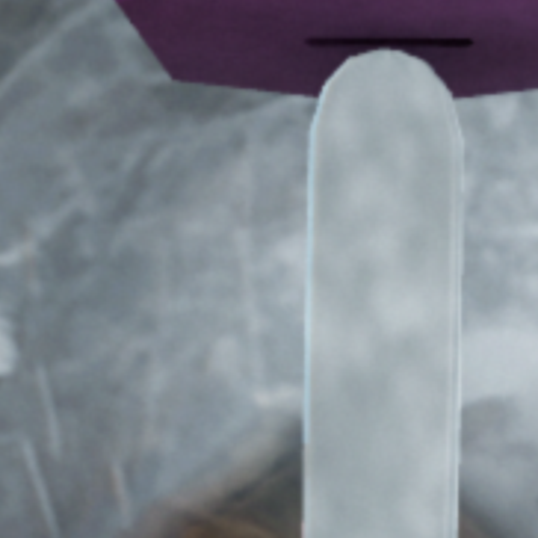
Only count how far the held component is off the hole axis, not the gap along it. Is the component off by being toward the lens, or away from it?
Away from the lens, 2.2 mm.
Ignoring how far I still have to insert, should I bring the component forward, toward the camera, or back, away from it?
I should bring it forward.
